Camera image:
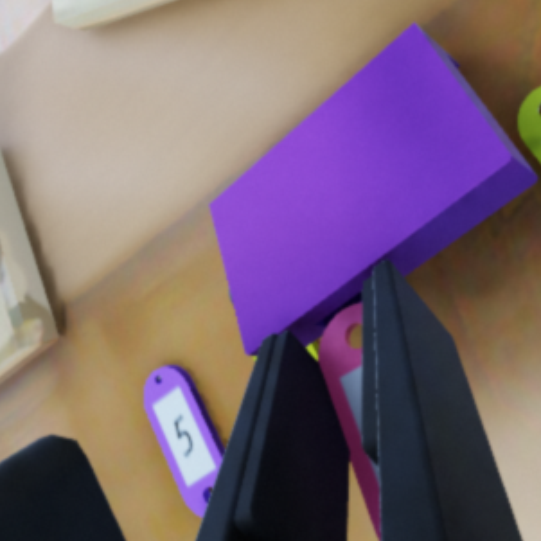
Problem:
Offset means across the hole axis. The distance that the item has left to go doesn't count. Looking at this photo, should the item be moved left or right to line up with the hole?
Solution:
It should be moved right.

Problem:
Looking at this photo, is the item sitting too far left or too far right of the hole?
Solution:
It's sitting too far left.

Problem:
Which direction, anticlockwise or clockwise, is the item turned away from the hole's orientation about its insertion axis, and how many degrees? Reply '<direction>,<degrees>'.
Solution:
clockwise,16
